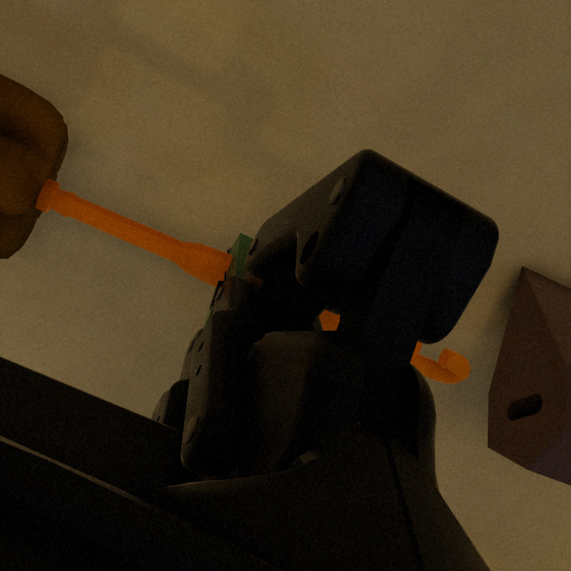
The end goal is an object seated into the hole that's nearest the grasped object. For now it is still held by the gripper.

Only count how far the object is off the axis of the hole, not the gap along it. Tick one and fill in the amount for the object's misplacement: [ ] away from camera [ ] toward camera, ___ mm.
Away from camera, 1.5 mm
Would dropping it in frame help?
Yes
